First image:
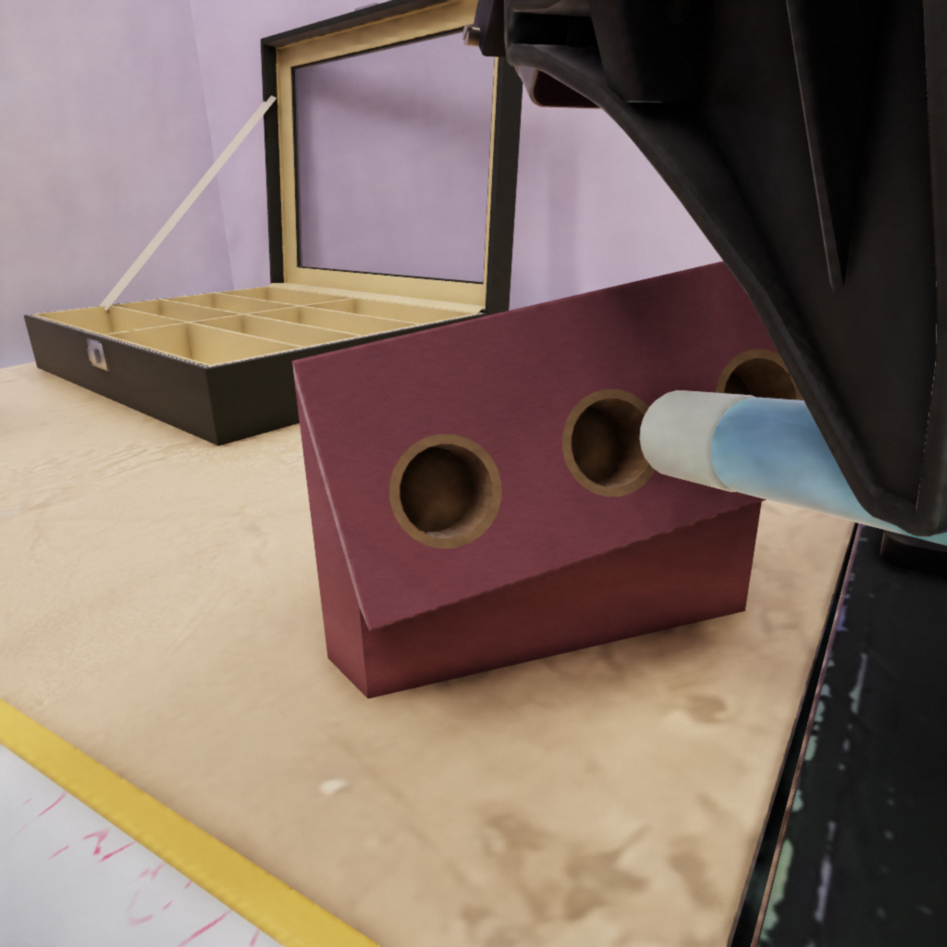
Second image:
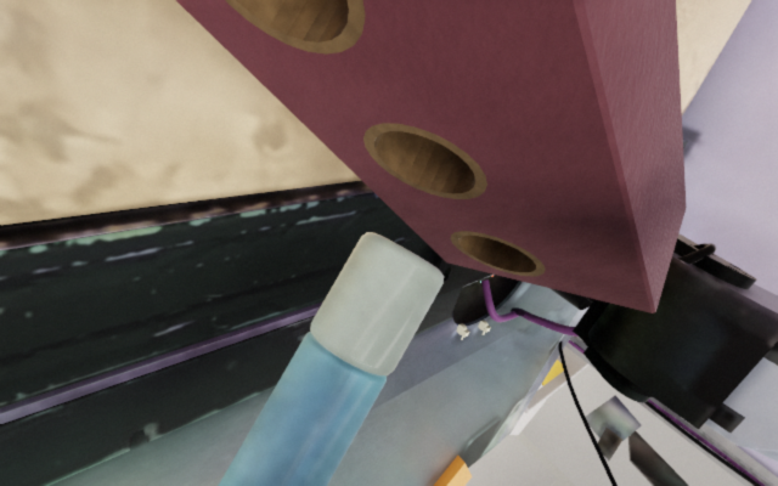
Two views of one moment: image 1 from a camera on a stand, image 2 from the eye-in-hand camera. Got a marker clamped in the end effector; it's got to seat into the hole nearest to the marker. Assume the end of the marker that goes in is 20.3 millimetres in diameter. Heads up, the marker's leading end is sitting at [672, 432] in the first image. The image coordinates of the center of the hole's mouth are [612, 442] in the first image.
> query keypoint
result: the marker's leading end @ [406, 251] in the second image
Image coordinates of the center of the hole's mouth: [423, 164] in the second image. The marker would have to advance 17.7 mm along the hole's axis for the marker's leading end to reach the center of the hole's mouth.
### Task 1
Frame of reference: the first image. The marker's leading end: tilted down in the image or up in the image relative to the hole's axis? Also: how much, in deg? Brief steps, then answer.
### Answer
Leading end at [672, 432]
30 mm back along its center line: [765, 448]
If it were straight, that would be at [751, 423]
The difference has a component of 25.7 px down in the image
At about 5.03 px/mm, that's 25.7 / 5.03 = 5.1 mm
Its rear end leans asin(5.1 / 30) = 10° that way, so its leading end points up in the image
So: Up, 10°
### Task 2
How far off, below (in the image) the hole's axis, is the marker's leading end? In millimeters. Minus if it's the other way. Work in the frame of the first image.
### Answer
-1.0
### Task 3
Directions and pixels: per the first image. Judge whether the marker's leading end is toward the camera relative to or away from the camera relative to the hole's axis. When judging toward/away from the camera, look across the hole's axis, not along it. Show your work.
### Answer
The first image: leading end at [672, 432], hole at [612, 442]
The second image: leading end at [406, 251], hole at [423, 164]
Let g be the gap along the axis, d the offset away from the first image's camera, and s the offset downward in the first image
s ≈ -1.0 mm
In the first image it looks 14.1 mm out along the axis: 0.43 g + 0.9 d + 0.01 s = 14.1
In the second image it looks 18.4 mm out along the axis: 0.91 g + 0.35 d + 0.22 s = 18.4
Solving: g = 17.7 mm, d = 7.2 mm
So: Away
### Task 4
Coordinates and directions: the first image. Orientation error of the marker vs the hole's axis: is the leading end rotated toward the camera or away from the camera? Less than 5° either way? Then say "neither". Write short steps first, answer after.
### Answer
If it were straight, the marker would be seen about 30° from end-on
It's seen about 37° from end-on
Its rear end leans 37 - 30 = 7° away from the camera, so its leading end points toward the camera
So: Toward
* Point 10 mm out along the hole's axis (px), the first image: [630, 441]
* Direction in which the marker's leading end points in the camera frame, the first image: [-0.36, -0.16, 0.92]
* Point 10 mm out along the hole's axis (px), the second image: [405, 205]
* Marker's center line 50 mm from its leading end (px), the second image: [288, 457]
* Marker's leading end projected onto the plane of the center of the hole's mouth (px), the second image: [437, 183]
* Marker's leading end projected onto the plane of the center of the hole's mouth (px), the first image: [637, 436]
